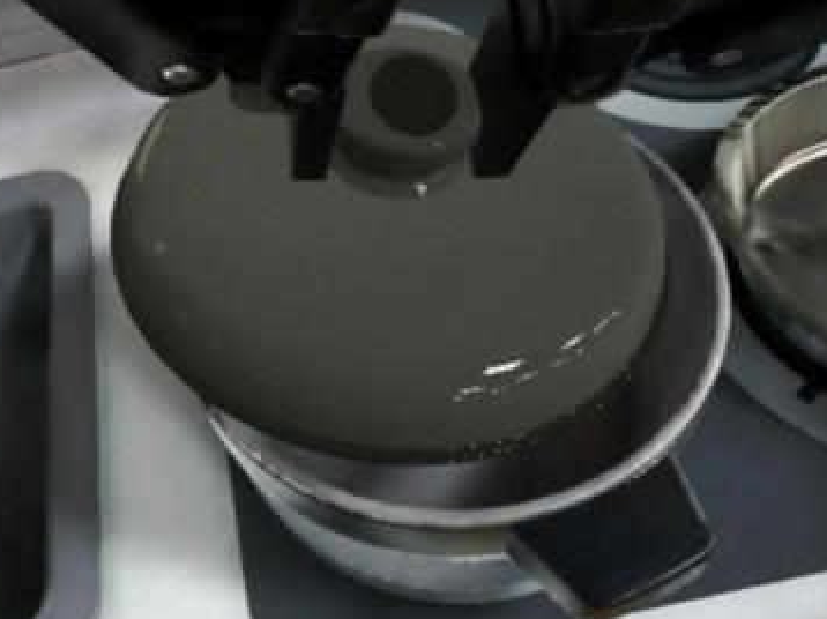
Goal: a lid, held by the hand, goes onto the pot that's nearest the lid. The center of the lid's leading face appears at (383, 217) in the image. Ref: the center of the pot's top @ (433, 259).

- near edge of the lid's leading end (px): (394, 468)
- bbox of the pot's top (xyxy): [175, 81, 731, 522]
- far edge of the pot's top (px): (419, 82)
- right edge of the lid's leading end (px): (658, 231)
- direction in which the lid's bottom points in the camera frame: [0.00, 0.66, 0.75]
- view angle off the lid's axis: 43°
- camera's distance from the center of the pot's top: 19.9 cm
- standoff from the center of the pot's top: 14.1 mm
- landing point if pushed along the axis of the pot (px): (386, 255)
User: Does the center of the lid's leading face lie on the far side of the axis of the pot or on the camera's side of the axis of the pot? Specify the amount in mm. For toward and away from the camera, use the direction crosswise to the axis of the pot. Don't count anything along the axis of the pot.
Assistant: far side, 1.9 mm
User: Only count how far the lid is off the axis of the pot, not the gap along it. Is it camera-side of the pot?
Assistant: No.
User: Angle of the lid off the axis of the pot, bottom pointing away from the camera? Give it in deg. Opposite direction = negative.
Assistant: -3
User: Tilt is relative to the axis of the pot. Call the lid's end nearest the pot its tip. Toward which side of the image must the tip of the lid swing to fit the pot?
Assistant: Right
